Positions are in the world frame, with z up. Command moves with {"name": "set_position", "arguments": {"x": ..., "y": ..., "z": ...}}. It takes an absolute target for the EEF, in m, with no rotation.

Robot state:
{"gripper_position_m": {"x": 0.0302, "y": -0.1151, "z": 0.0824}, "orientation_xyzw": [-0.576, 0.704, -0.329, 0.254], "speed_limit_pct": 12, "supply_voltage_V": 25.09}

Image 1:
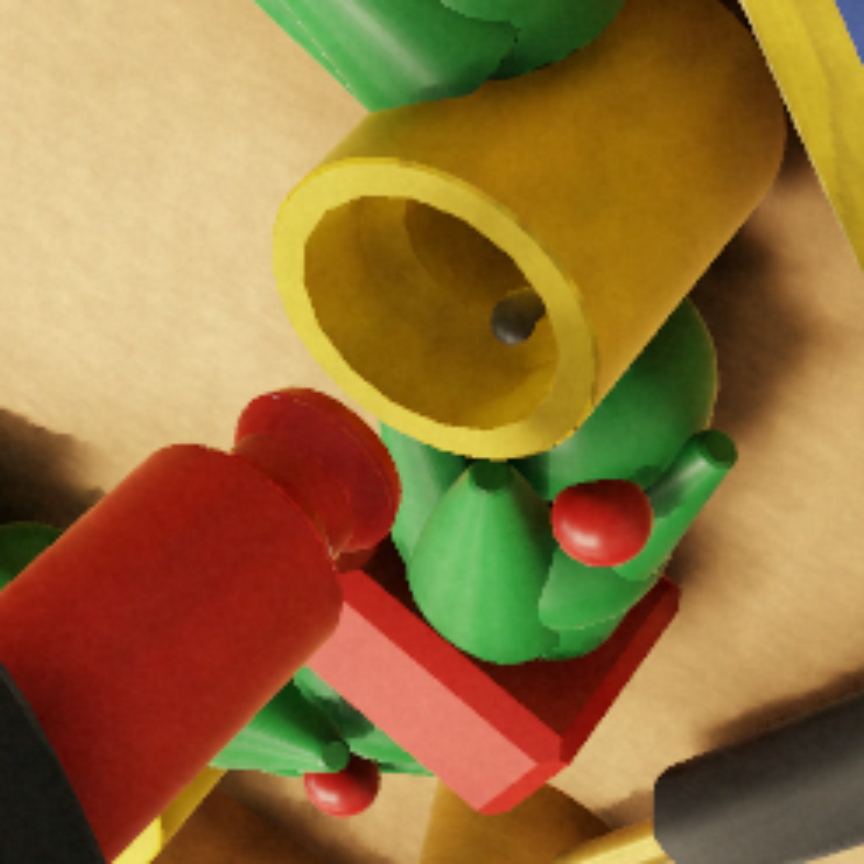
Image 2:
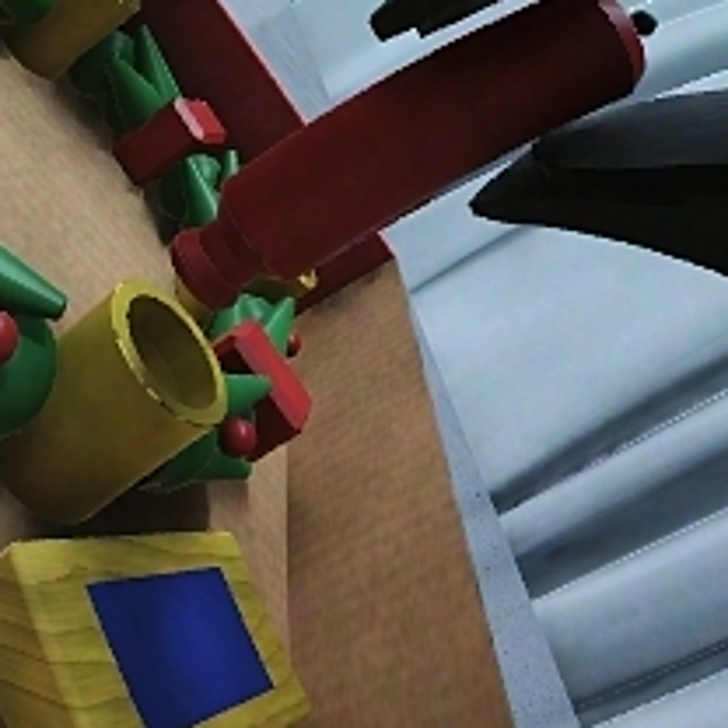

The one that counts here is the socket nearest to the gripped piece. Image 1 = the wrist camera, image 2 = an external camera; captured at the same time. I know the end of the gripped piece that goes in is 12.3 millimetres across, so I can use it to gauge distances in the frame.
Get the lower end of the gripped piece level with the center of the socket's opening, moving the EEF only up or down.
{"name": "set_position", "arguments": {"x": 0.0302, "y": -0.1151, "z": 0.0735}}

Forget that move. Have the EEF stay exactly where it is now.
{"name": "set_position", "arguments": {"x": 0.0302, "y": -0.1151, "z": 0.0824}}

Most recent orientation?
[-0.576, 0.704, -0.329, 0.254]
